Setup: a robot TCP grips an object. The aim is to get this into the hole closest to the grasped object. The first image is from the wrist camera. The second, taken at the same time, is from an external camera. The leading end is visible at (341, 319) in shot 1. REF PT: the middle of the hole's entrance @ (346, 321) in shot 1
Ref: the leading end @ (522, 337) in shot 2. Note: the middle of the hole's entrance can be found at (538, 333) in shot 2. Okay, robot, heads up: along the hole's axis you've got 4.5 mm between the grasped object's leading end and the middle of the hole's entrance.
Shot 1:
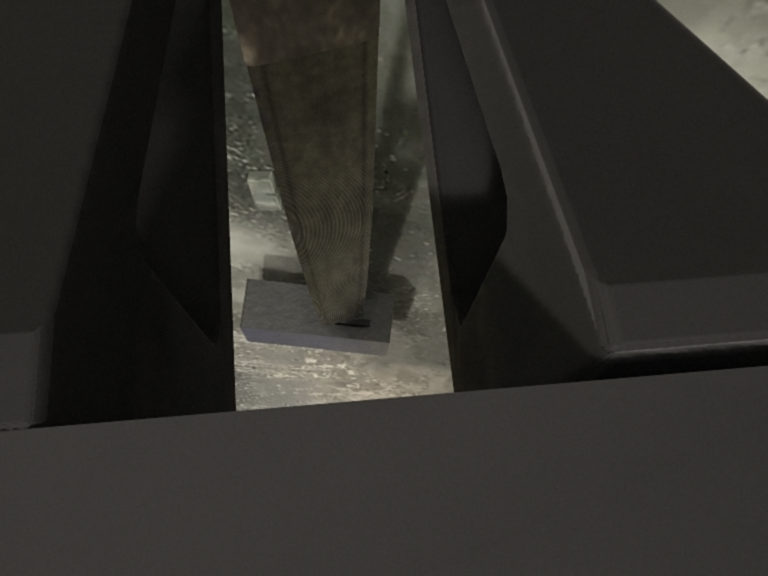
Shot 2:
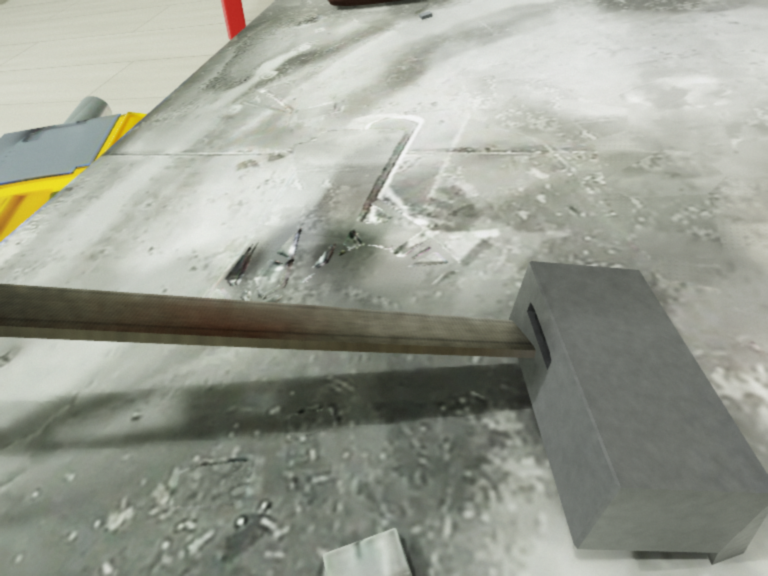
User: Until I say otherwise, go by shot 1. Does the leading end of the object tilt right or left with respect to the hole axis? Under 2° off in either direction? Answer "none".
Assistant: none
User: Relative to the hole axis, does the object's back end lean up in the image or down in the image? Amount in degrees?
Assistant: 0°
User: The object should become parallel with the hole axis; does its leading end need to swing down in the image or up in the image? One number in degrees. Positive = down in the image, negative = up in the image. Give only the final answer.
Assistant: 0
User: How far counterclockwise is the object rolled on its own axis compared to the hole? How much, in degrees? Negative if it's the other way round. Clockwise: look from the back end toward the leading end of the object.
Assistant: 21
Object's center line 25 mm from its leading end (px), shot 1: (340, 304)
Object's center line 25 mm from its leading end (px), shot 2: (412, 330)
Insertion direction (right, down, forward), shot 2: [0.99, 0.07, 0.11]
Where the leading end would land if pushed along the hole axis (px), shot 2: (541, 338)
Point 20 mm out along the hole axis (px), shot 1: (346, 309)
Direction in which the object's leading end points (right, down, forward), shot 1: [-0.02, 0.26, 0.97]
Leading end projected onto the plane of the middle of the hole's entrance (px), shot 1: (342, 321)
